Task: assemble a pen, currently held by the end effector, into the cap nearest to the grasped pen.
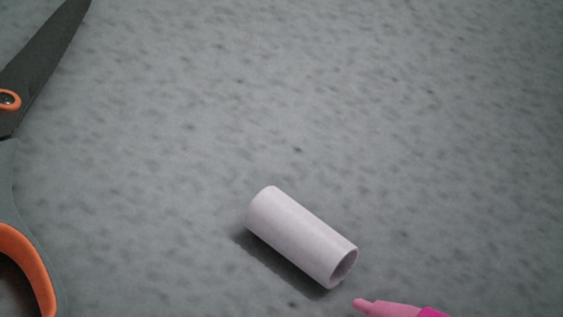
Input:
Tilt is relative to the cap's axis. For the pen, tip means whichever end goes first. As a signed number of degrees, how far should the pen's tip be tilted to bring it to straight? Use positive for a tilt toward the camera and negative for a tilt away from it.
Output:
+7°
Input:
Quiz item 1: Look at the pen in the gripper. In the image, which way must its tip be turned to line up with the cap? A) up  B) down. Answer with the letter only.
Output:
A
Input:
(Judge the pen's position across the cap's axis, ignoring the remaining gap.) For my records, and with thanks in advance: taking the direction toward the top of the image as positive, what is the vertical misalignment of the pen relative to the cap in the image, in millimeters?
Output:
-6.3 mm
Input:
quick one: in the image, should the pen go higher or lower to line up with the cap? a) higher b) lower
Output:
a
